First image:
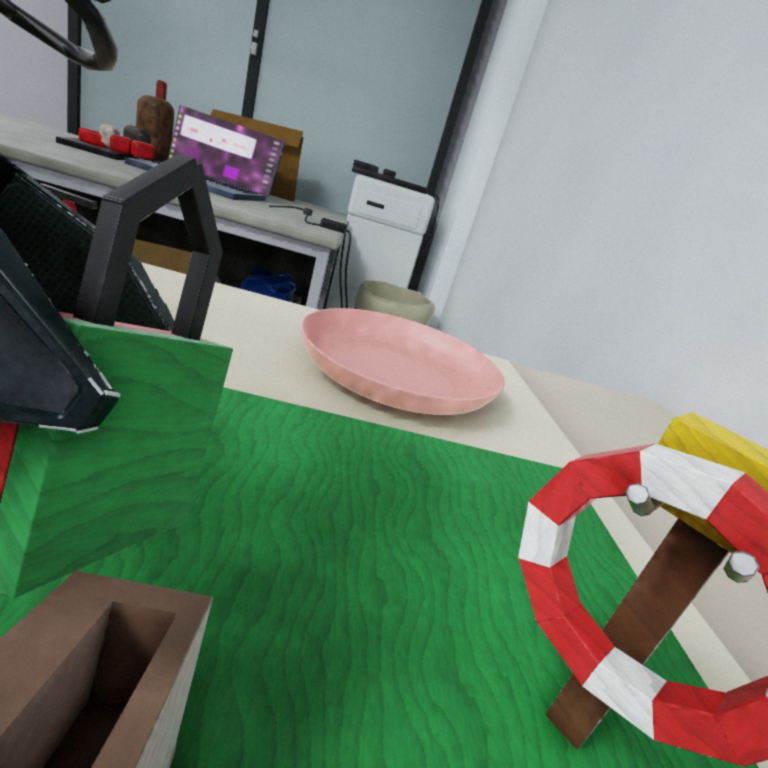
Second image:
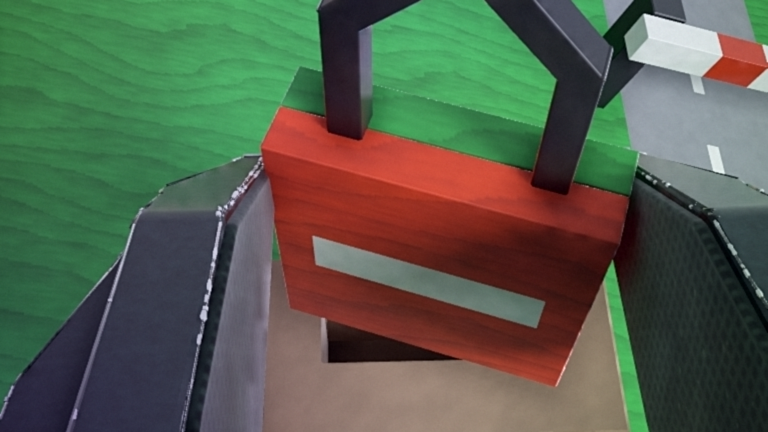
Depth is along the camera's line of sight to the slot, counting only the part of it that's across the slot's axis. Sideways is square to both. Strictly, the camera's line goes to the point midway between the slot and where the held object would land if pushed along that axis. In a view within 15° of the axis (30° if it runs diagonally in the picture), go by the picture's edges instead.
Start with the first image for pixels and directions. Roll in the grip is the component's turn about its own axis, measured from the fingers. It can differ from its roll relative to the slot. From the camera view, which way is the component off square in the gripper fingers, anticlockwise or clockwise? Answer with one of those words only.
clockwise

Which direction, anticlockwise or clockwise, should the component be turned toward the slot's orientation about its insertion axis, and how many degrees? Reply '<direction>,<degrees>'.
anticlockwise,19.4

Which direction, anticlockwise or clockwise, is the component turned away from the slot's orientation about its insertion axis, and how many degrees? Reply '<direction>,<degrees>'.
clockwise,19.4

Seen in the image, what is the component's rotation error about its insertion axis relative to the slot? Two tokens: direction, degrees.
clockwise 19.4

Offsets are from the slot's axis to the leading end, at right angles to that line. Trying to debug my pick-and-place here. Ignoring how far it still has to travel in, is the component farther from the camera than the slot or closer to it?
Farther

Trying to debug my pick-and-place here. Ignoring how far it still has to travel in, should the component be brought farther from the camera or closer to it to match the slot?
Closer

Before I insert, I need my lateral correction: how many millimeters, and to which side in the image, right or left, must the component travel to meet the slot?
6.2 mm, right
